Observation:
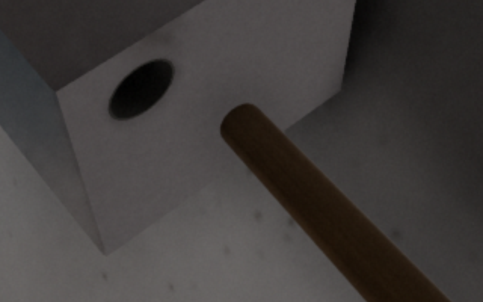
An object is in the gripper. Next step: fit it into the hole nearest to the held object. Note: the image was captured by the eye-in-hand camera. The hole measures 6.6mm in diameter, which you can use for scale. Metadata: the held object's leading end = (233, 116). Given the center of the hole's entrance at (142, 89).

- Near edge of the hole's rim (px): (127, 76)
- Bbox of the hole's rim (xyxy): [110, 61, 172, 118]
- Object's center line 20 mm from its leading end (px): (387, 280)
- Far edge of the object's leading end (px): (239, 123)
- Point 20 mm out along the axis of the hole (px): (289, 251)
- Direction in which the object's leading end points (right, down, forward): [-0.64, -0.67, 0.38]
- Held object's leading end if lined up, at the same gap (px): (186, 138)
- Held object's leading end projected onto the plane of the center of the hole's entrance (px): (190, 70)
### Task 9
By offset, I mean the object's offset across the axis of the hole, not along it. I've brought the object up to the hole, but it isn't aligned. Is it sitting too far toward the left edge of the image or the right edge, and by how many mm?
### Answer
The right edge, 4.4 mm
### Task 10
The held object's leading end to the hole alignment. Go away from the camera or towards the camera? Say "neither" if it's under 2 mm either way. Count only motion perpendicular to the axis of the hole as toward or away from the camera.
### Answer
Towards
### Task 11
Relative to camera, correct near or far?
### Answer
Near
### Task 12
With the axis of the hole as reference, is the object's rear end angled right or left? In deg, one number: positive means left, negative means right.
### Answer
1
